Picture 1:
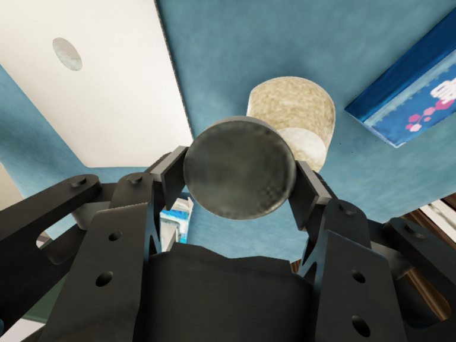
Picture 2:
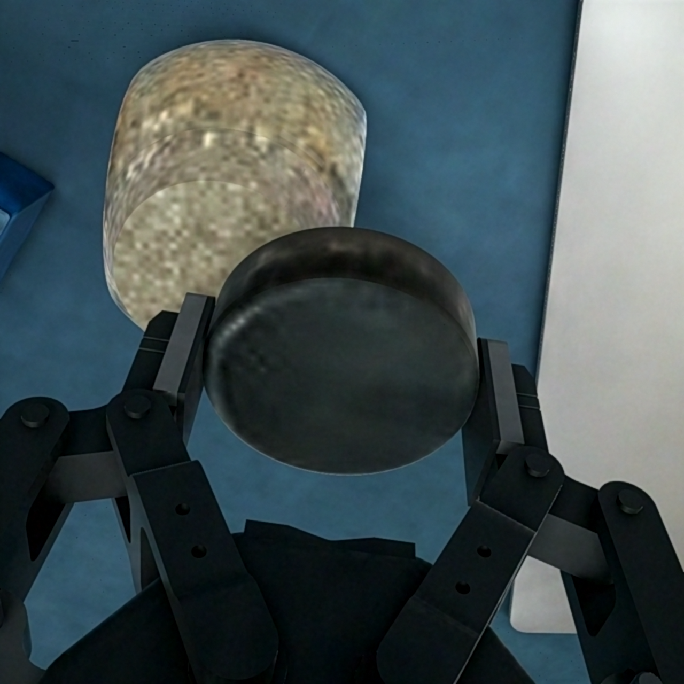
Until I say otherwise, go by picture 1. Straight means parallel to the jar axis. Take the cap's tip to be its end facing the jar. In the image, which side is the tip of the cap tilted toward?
Left

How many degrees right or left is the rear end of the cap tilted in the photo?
3.7° right.

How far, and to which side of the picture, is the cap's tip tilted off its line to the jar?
3.7° to the left

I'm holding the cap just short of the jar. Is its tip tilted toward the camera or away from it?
Away from the camera.

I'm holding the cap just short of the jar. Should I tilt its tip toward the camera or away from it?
Toward the camera.

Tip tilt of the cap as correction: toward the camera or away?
As correction, the tip should be tilted 9.5° toward the camera.

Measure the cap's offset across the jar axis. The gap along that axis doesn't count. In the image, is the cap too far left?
Yes

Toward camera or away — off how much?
11 mm toward the camera.
